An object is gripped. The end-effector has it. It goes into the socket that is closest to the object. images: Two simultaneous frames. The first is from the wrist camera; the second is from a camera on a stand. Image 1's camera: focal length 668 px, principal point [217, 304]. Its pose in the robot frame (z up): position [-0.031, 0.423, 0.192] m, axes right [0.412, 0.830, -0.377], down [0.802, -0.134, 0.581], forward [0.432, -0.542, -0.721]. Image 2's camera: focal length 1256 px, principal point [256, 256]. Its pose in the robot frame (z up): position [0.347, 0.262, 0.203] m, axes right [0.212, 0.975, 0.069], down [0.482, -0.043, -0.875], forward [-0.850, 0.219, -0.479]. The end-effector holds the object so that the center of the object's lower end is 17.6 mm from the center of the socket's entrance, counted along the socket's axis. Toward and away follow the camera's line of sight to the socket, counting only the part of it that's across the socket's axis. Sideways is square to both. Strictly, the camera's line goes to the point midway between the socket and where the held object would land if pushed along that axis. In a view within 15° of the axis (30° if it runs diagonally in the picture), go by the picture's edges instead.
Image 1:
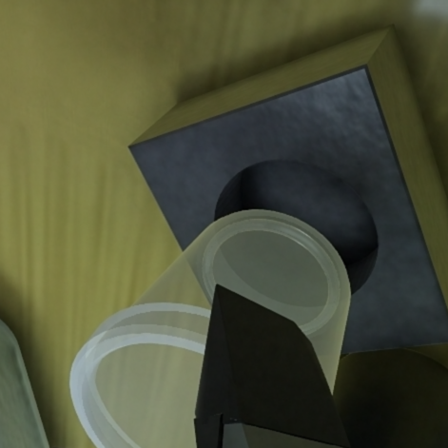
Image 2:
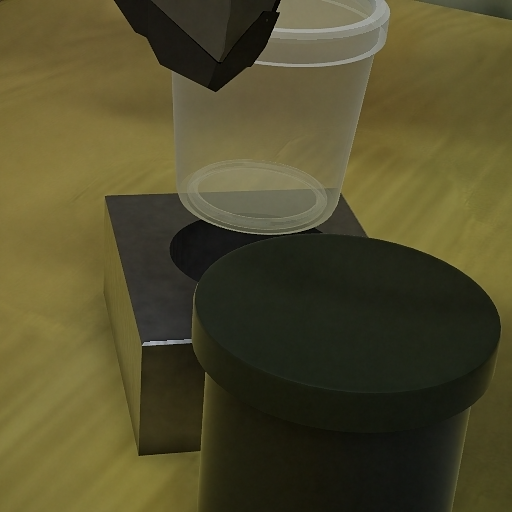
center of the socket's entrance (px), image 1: [292, 238]
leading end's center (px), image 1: [270, 277]
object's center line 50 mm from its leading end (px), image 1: [202, 409]
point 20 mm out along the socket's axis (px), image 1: [270, 276]
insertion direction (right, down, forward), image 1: [0.38, -0.58, 0.72]
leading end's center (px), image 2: [256, 199]
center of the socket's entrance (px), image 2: [256, 252]
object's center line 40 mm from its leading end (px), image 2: [270, 61]
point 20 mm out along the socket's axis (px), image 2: [261, 188]
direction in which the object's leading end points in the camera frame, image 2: [-0.09, 0.87, 0.49]
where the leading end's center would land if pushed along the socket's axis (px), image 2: [252, 255]
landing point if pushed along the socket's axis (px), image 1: [290, 244]
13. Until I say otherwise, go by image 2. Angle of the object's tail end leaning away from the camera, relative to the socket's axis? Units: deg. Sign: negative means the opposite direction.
-1
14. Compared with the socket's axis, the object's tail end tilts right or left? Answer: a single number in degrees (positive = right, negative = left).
1
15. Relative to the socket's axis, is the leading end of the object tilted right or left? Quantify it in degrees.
left, 1°
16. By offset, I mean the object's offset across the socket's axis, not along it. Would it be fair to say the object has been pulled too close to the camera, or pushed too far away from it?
pulled
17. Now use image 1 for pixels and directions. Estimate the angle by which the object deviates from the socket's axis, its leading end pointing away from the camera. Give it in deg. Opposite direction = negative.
0
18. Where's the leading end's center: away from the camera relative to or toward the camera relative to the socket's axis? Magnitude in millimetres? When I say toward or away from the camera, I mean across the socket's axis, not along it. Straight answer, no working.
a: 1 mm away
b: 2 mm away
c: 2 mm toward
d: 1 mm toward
b
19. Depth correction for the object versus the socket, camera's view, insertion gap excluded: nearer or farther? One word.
nearer
